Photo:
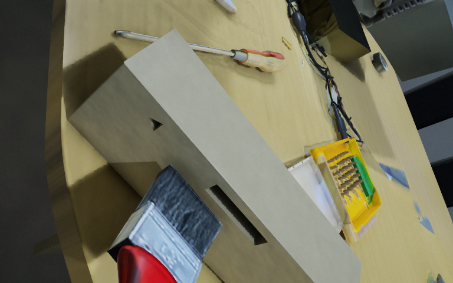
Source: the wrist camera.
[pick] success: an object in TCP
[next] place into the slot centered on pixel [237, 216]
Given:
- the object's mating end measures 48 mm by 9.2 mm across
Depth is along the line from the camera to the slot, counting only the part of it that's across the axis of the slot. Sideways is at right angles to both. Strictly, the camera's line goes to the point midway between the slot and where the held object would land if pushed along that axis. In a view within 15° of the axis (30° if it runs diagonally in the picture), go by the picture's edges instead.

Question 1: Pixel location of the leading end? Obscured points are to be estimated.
[191, 199]
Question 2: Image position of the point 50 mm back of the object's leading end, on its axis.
[166, 249]
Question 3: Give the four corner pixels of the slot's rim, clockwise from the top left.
[204, 189], [217, 184], [268, 242], [255, 245]
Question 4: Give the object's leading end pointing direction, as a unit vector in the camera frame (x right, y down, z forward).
[0.13, -0.29, 0.95]
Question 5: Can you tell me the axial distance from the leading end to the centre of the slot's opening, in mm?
7.6 mm
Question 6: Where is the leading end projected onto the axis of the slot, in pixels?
[232, 225]
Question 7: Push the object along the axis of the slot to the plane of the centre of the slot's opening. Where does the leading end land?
[197, 190]
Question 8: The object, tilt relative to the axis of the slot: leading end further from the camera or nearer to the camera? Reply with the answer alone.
Further
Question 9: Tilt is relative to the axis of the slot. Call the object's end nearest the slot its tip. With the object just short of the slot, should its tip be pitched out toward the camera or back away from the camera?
Out toward the camera
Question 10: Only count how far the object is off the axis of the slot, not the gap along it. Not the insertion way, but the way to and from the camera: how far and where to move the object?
2.9 mm farther from the camera
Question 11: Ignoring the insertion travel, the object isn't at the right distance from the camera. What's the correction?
Move it farther from the camera.
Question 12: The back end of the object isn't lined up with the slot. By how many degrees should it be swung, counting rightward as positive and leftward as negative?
-5°
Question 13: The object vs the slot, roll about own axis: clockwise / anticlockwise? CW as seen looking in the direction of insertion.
Anticlockwise
